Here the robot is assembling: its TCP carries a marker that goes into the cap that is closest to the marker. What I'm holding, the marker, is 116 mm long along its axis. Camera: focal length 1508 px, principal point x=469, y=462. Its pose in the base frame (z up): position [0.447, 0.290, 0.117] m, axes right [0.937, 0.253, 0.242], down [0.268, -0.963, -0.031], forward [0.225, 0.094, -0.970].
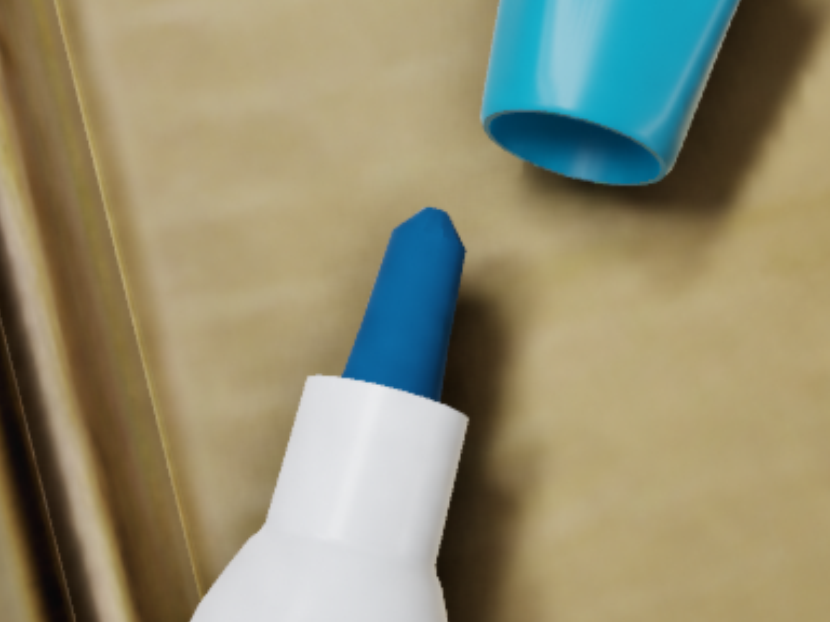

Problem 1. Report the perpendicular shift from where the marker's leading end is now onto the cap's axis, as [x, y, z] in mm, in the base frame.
[7.2, -0.1, 0.8]
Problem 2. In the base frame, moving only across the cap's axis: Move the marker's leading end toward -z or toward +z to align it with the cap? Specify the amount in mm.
+z, 0.8 mm
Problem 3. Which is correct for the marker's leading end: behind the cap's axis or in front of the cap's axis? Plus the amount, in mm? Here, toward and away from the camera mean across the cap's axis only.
In front, 0.7 mm
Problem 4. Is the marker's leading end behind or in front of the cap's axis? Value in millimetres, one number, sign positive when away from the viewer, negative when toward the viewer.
-0.7
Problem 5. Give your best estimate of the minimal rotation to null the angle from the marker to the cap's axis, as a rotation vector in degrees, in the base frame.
[1, 0, -1]
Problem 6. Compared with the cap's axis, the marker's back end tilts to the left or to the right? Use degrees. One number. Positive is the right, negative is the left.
1.4
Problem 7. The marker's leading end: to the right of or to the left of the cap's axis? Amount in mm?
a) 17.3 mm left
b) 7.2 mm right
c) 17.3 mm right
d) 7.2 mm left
d
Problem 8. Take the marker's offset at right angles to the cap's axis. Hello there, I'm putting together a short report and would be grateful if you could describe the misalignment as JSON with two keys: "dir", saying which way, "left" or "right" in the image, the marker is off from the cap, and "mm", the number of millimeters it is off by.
{"dir": "left", "mm": 7.2}
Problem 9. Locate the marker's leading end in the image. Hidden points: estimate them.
x=436, y=211
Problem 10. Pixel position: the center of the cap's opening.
x=574, y=149
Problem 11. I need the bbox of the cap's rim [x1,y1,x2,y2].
[489, 112, 660, 183]
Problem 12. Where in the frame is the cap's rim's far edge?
x=564, y=173
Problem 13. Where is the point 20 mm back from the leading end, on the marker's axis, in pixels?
x=354, y=528
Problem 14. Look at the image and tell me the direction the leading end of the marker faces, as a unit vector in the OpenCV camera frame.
[0.24, -0.96, 0.11]
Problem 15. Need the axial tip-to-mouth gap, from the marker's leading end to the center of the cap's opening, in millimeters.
6.4 mm
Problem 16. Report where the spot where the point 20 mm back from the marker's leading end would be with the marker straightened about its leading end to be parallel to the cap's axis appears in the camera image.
x=346, y=526
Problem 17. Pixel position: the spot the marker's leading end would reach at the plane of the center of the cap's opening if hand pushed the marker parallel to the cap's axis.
x=464, y=114
